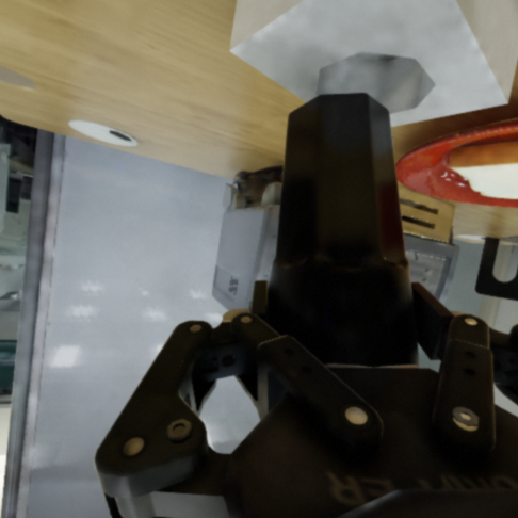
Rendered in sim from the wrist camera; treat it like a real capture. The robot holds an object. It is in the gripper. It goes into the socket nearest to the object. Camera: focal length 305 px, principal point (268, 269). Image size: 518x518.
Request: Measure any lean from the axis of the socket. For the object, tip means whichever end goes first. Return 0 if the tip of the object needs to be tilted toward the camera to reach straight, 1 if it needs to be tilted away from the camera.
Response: 0

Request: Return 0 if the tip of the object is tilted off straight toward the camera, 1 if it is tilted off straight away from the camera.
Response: 1

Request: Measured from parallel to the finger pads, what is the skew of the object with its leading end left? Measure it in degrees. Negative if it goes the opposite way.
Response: 0

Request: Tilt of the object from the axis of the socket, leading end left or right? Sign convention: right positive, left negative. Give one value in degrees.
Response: -10

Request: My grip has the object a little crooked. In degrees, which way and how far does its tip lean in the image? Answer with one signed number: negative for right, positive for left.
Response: 10°
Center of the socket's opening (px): (370, 89)
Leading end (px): (335, 121)
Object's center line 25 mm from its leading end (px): (335, 167)

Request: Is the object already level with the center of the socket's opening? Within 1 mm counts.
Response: No
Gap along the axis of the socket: 17.4 mm
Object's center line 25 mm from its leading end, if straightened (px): (326, 168)
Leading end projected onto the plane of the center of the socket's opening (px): (341, 88)
